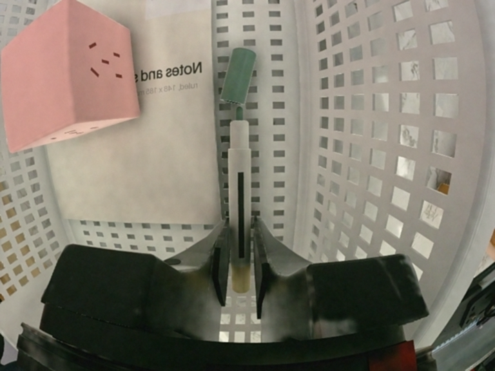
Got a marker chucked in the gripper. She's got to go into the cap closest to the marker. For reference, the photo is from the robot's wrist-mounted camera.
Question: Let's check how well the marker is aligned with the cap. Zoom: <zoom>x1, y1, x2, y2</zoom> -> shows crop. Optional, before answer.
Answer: <zoom>170, 60, 270, 160</zoom>
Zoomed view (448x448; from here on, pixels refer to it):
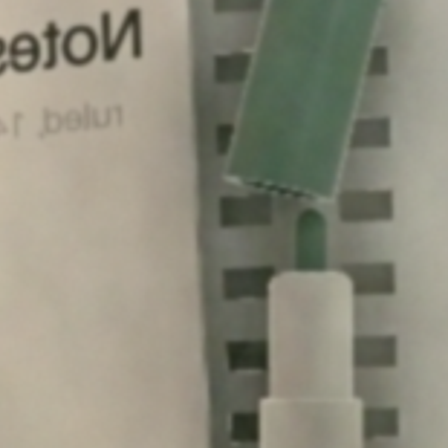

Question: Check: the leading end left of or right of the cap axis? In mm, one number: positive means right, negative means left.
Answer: +4.3

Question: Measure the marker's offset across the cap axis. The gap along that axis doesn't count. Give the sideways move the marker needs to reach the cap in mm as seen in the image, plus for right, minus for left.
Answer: -4.3 mm

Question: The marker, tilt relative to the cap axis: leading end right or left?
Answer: Left

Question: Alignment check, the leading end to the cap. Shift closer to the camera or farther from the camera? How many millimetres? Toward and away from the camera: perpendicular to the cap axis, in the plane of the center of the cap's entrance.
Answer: Unclear from this view: probably between 5.0 mm closer and 14.0 mm farther. A closer look or another angle would help.

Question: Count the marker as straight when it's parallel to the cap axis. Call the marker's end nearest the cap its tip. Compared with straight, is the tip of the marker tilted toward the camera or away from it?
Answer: The tip is tilted 5° away from the camera.

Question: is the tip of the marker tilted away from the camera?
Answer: yes

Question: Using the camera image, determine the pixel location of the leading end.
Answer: (310, 209)

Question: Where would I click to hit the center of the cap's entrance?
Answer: (278, 189)

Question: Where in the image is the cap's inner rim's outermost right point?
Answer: (320, 198)

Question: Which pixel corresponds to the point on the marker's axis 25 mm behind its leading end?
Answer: (311, 415)

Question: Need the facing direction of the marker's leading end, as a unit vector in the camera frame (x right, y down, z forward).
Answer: [0.00, -0.98, -0.19]

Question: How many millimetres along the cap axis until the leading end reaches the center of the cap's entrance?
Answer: 1.6 mm

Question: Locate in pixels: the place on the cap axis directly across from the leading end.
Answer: (275, 202)

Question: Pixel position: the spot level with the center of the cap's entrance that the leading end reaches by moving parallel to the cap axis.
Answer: (313, 196)
